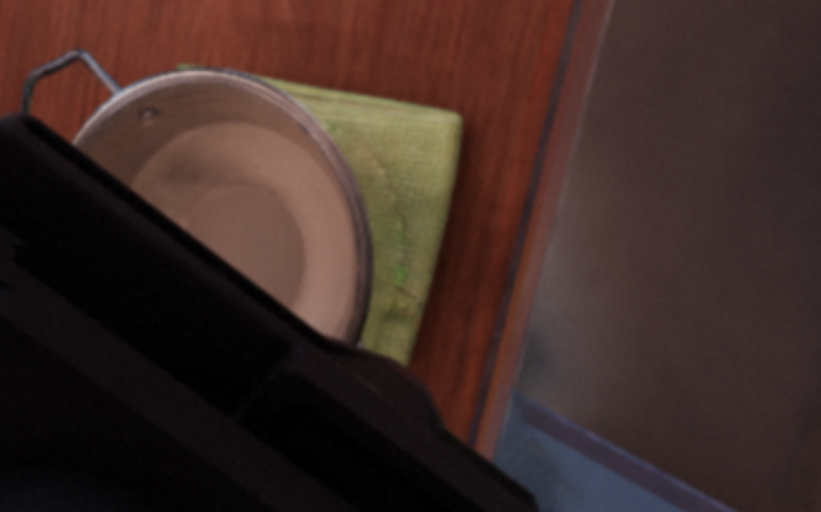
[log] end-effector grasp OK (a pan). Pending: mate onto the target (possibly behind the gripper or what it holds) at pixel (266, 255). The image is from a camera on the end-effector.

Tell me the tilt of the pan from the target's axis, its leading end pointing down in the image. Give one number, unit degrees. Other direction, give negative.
0

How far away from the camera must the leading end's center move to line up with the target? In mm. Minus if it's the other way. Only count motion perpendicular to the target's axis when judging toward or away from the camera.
6.8

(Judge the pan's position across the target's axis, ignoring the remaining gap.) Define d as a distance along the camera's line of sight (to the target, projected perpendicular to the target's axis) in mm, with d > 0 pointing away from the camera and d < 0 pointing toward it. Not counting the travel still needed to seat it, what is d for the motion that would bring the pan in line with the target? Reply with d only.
6.8

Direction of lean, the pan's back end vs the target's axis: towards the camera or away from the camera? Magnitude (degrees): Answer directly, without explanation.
1 deg towards

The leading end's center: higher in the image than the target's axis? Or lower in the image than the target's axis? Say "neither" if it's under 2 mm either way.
neither

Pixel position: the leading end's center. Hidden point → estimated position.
[242, 255]

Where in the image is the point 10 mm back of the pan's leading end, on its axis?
[225, 257]

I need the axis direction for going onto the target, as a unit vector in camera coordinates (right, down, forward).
[0.43, -0.09, 0.90]

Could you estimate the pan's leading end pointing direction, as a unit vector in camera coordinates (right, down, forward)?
[0.42, -0.09, 0.90]

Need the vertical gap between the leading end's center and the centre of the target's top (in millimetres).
30.0

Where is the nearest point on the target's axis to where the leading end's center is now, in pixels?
[222, 259]

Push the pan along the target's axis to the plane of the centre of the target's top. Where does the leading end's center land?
[285, 251]
